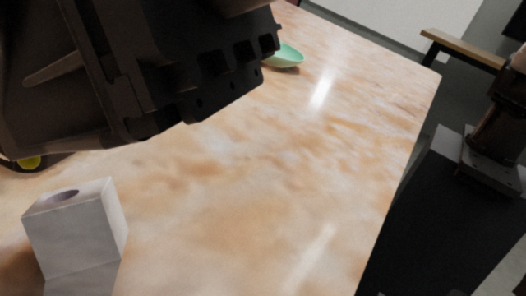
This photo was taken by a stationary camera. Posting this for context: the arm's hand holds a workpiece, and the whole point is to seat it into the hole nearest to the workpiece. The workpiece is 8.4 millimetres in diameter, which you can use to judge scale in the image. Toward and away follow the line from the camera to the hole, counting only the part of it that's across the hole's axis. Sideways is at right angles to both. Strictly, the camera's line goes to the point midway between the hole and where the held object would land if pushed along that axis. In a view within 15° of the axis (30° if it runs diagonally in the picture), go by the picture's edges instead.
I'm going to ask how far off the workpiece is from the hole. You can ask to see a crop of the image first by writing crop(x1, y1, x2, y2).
crop(0, 140, 110, 250)
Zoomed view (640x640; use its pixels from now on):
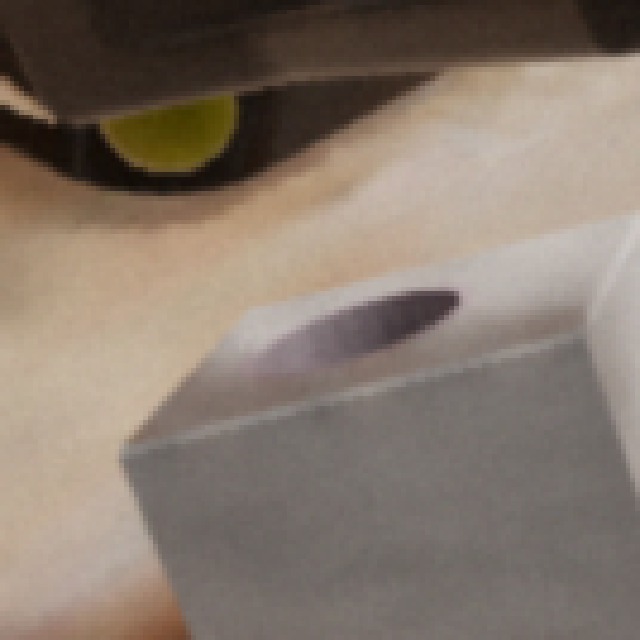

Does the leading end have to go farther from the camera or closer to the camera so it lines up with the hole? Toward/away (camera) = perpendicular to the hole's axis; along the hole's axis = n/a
Closer

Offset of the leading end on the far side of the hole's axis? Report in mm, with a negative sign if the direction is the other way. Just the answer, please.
5

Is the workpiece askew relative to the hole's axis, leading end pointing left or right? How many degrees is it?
Right, 1.2°
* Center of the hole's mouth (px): (358, 330)
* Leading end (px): (191, 167)
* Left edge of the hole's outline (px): (253, 366)
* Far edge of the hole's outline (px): (348, 308)
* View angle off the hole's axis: 75.2°
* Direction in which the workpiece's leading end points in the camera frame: [0.21, 0.93, 0.29]
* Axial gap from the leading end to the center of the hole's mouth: 13 mm
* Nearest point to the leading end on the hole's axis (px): (292, 150)
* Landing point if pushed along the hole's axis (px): (259, 345)
